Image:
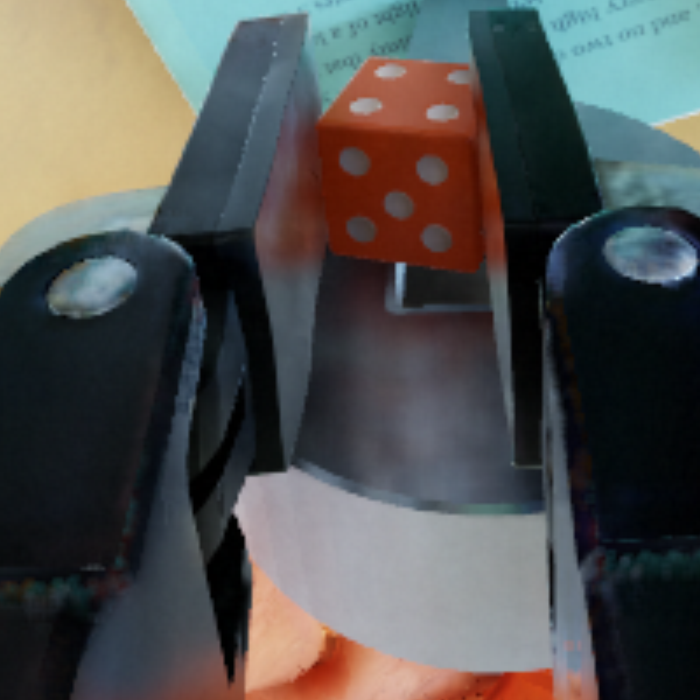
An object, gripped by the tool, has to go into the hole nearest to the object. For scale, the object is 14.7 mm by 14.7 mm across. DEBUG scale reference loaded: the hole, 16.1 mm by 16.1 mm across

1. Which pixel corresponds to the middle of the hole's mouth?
x=479, y=246
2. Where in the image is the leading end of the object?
x=423, y=223
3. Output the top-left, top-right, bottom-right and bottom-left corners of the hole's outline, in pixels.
x=399, y=197, x=553, y=192, x=571, y=302, x=394, y=306
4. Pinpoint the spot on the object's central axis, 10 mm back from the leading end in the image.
x=417, y=135
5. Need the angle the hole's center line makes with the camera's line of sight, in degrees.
49.1°
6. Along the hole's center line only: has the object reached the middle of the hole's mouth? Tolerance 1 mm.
yes
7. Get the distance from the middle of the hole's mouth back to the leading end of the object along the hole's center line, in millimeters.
1 mm
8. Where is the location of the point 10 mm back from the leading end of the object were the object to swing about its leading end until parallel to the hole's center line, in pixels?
x=418, y=140
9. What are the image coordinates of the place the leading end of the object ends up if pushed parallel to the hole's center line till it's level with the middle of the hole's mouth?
x=424, y=230
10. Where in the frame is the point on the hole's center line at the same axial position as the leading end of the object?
x=479, y=238
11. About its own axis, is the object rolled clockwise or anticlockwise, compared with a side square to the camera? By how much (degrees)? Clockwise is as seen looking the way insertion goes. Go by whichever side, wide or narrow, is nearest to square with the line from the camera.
clockwise, 18.8°
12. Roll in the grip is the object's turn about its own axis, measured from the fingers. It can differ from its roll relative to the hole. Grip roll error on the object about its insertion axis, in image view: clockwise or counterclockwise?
clockwise
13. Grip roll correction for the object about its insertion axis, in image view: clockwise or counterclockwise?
counterclockwise
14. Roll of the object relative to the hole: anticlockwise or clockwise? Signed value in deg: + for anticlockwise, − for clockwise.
-15.8
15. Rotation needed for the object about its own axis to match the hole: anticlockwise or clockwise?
anticlockwise
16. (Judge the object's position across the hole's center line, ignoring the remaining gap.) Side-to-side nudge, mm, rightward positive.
5 mm
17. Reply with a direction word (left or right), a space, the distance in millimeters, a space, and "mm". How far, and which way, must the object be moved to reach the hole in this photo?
right 5 mm
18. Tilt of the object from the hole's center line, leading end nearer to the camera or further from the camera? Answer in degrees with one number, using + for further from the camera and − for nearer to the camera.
-5.1
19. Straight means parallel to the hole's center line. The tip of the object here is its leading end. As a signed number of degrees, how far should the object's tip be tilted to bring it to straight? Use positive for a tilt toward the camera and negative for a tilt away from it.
-5.1°
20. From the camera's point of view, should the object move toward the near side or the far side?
Toward the near side.
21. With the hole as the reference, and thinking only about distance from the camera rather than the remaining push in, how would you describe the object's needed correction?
Closer to the camera
